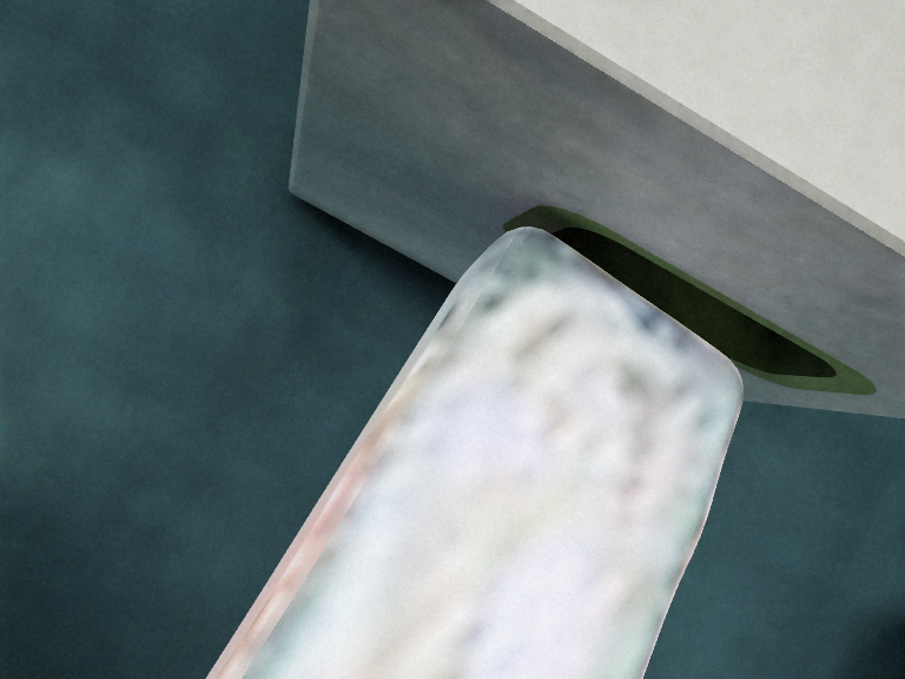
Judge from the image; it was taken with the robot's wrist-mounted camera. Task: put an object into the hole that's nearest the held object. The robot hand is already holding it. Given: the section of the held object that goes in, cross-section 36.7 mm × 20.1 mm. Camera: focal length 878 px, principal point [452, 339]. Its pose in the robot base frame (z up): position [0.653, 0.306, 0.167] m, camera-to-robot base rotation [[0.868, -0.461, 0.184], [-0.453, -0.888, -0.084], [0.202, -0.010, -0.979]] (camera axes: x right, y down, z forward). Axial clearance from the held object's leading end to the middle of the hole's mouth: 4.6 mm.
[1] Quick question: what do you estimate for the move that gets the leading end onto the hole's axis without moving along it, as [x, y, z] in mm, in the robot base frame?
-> [4.3, -6.1, 0.9]
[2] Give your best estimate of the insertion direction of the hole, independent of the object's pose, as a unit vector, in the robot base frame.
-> [0.82, 0.58, 0.00]
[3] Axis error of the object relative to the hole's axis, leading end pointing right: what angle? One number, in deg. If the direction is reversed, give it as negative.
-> 0
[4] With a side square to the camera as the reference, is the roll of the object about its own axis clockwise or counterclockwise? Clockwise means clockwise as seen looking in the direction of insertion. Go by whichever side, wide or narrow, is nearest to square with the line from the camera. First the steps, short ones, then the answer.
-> Across its leading end, its midline runs from [506, 238] to [712, 383]
Square to the camera, that would run from [496, 257] to [731, 369]
So it's rolled about 17° clockwise
Answer: Clockwise
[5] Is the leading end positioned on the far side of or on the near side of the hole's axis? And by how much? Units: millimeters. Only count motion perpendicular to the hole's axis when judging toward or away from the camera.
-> 1.8 mm to the near side
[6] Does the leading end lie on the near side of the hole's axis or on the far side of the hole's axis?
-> Near side
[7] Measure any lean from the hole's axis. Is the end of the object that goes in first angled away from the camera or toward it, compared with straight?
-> away
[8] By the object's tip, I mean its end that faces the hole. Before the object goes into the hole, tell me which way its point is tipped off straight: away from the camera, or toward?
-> Away
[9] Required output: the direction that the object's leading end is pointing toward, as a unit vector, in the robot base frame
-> [0.83, 0.44, -0.33]
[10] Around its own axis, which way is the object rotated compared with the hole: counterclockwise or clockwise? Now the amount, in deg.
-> 1° counterclockwise
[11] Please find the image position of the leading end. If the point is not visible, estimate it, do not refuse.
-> [611, 312]
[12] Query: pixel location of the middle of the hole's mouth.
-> [681, 307]
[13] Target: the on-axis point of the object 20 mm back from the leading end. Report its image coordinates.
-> [544, 447]
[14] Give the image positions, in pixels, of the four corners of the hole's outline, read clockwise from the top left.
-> [526, 243], [582, 221], [857, 379], [757, 373]
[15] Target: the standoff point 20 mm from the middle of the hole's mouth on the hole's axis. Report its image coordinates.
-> [611, 452]
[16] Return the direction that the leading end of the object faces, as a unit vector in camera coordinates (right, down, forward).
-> [0.46, -0.77, 0.44]
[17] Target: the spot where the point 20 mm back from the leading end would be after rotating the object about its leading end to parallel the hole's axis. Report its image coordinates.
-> [540, 459]
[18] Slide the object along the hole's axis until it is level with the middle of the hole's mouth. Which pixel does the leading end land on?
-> [627, 279]
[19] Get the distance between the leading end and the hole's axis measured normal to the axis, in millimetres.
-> 7.5
